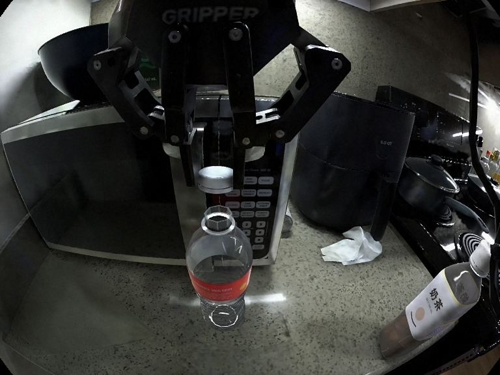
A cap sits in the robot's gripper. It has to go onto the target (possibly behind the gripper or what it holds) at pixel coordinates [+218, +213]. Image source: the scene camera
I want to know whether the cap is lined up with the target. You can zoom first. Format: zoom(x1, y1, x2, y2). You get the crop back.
zoom(150, 150, 250, 250)
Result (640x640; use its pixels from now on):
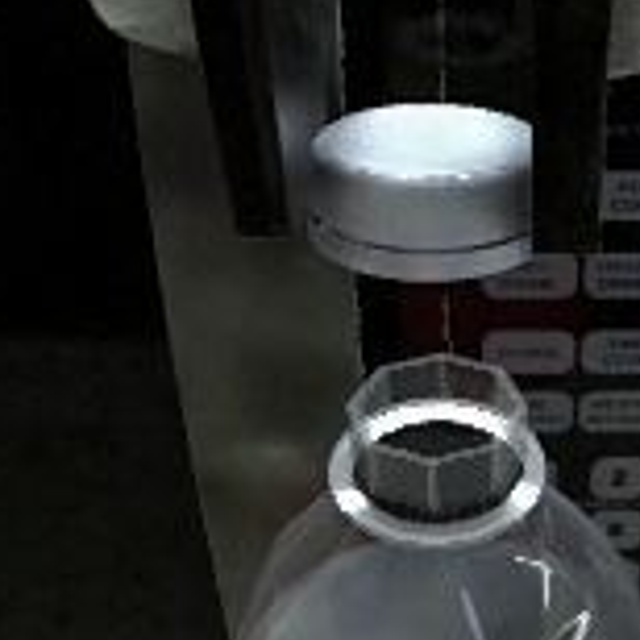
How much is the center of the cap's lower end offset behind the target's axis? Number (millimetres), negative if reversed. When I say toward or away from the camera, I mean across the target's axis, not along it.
-0.2
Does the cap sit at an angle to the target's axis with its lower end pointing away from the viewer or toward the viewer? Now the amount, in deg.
8° toward
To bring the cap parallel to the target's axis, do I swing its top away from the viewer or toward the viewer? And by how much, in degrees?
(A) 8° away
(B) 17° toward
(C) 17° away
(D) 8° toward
D
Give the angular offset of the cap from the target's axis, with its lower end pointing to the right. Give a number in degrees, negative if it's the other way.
-1
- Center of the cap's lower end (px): (429, 232)
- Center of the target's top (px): (436, 405)
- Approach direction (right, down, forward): [-0.06, 0.85, 0.52]
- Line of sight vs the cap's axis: 67°
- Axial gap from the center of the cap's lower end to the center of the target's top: 25.7 mm
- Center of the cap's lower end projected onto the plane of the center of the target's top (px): (435, 406)
